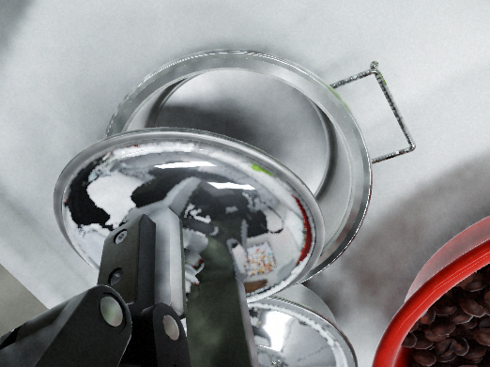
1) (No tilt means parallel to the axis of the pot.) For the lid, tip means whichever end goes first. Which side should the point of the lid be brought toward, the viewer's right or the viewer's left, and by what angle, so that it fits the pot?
The viewer's right, 7°
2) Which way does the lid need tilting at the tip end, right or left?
Right
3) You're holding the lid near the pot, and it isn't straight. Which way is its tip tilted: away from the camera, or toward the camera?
toward
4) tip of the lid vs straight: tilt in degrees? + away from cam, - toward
-17°
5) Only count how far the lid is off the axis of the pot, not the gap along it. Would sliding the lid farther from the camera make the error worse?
Yes
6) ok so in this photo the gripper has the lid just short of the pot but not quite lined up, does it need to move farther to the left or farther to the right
farther to the right
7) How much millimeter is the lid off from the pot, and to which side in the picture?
10 mm to the left
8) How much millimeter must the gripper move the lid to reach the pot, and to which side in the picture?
10 mm to the right
